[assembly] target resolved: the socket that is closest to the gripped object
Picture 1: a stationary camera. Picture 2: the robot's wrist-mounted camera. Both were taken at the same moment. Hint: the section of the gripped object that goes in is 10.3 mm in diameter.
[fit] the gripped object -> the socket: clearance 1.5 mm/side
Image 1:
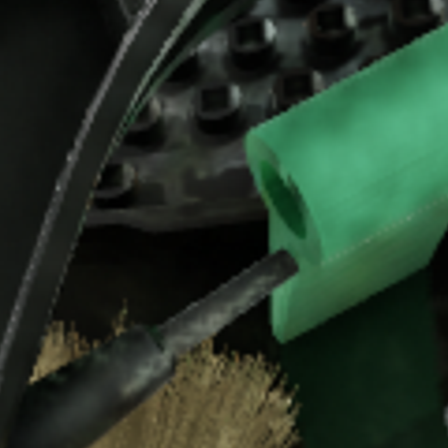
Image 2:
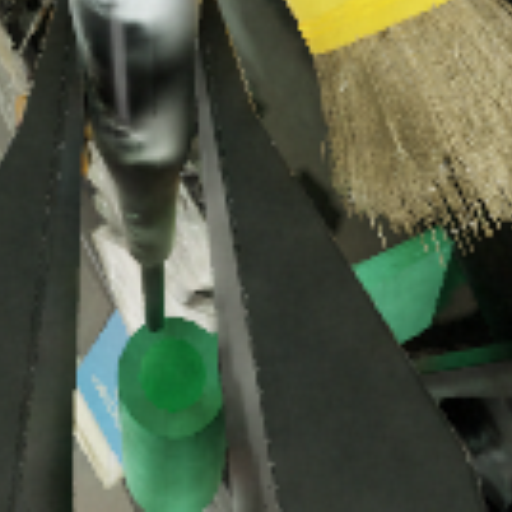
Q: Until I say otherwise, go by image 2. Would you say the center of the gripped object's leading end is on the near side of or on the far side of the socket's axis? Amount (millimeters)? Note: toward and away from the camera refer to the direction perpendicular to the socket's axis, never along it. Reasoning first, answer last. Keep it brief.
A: Image 2: leading end at (155, 321), socket at (172, 373)
Image 1: leading end at (290, 259), socket at (282, 200)
Let g be the gap along the axis, d the offset away from image 2's camera, and s the offset to the right in image 2
s ≈ -3.3 mm
In image 2 it looks 8.7 mm out along the axis: 0.43 g + 0.9 d + 0.02 s = 8.7
In image 1 it looks 3.0 mm out along the axis: 0.97 g + 0.01 d + 0.23 s = 3.0
Solving: g = 3.8 mm, d = 7.9 mm
=> Far side, 7.9 mm
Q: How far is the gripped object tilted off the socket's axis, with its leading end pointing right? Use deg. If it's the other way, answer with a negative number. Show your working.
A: Leading end at (155, 321)
50 mm back along its center line: (144, 139)
If it were straight, that would be at (151, 162)
The difference has a component of 6.7 px left
At about 5.67 px/mm, that's 6.7 / 5.67 = 1.2 mm
Its back end leans asin(1.2 / 50) = 1° that way, so its leading end points right
=> 1
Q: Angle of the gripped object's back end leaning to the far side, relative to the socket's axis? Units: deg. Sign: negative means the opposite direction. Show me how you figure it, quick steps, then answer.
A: Leading end at (155, 321)
50 mm back along its center line: (144, 139)
If it were straight, that would be at (151, 162)
The difference has a component of 23.3 px to the far side
At about 4.86 px/mm, that's 23.3 / 4.86 = 4.8 mm
Its back end leans asin(4.8 / 50) = 6° that way, so its leading end points to the near side
=> 6
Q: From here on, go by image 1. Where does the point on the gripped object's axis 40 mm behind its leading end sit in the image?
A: (59, 416)
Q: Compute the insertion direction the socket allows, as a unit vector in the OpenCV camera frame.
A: [0.88, -0.48, 0.00]
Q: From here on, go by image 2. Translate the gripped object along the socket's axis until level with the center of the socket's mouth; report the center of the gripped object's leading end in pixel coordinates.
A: (155, 331)
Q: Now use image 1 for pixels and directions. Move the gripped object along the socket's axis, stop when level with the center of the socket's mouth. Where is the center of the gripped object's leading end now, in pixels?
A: (313, 247)
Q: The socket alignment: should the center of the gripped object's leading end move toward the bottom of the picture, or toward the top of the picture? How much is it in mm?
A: Up, 8.2 mm
